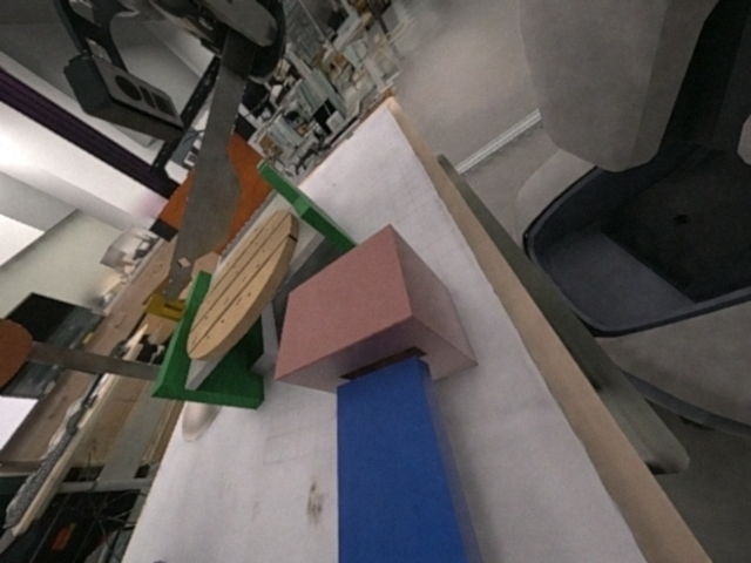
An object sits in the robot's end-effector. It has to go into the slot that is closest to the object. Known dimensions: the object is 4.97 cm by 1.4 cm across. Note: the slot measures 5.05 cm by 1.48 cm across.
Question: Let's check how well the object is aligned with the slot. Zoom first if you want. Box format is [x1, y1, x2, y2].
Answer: [280, 210, 580, 510]
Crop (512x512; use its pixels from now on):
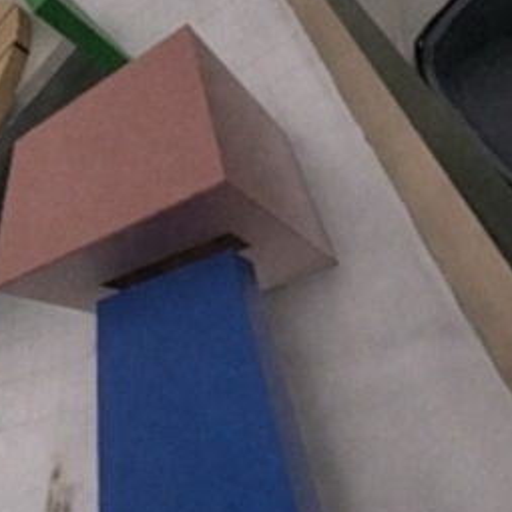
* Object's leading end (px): (171,281)
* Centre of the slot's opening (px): (172,266)
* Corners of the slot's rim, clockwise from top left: (97,285), (229,231), (254,246), (127,293)
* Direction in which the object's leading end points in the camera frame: [-0.12, -0.74, 0.66]
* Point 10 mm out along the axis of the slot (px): (176,299)
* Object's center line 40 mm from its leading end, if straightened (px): (190,448)
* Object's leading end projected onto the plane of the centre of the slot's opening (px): (169,267)
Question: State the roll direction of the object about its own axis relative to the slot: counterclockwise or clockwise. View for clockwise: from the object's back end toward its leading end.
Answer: Clockwise
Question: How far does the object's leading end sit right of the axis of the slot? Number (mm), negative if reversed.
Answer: -1
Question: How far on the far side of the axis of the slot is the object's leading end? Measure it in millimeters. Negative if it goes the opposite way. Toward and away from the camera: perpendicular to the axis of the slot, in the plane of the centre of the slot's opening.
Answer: 1
